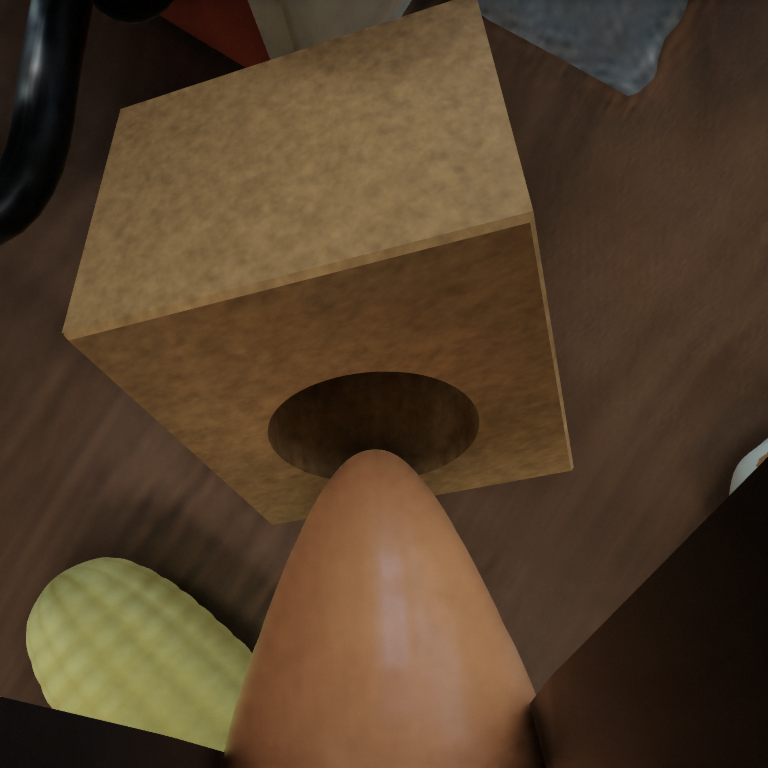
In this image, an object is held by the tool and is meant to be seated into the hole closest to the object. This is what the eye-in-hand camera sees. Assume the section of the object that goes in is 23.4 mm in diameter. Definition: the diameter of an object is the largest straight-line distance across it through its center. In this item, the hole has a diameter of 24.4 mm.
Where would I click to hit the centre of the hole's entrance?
(375, 433)

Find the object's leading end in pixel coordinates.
(373, 456)

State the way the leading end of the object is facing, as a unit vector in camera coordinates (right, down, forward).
[-0.05, -0.78, 0.63]

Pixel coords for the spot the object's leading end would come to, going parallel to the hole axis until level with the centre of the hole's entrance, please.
(373, 450)

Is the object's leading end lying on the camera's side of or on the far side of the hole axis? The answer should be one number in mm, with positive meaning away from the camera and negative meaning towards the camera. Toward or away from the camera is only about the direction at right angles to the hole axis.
+3.9

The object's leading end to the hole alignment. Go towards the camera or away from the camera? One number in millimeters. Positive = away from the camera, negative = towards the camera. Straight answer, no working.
-3.9

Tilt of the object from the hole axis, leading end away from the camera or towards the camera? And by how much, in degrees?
Away, 4.0 degrees

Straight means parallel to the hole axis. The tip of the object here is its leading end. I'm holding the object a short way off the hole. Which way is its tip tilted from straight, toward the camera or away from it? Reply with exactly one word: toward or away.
away
